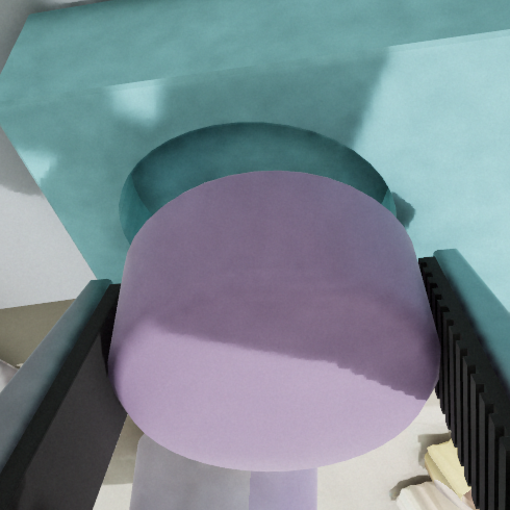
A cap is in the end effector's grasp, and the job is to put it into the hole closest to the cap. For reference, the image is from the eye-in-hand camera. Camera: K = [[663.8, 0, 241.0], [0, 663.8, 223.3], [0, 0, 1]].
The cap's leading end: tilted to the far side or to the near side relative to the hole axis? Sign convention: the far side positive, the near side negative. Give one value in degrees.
6

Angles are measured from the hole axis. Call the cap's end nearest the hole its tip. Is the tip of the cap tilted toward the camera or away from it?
away

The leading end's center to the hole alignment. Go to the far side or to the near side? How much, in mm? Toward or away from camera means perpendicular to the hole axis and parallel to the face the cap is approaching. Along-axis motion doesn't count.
0 mm

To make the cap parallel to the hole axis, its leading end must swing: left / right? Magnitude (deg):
4° right

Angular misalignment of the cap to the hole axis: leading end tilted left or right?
left

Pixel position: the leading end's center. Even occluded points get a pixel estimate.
(269, 279)

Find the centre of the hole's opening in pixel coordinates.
(256, 227)

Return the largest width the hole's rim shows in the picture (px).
277

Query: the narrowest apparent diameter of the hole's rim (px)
181

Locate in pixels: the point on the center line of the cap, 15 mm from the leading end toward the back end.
(272, 341)

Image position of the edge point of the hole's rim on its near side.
(259, 122)

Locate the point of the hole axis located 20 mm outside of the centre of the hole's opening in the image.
(251, 308)

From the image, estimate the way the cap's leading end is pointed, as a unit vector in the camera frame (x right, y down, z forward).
[0.00, -0.68, 0.73]

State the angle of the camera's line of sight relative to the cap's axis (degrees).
48

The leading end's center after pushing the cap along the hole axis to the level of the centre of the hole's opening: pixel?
(271, 228)
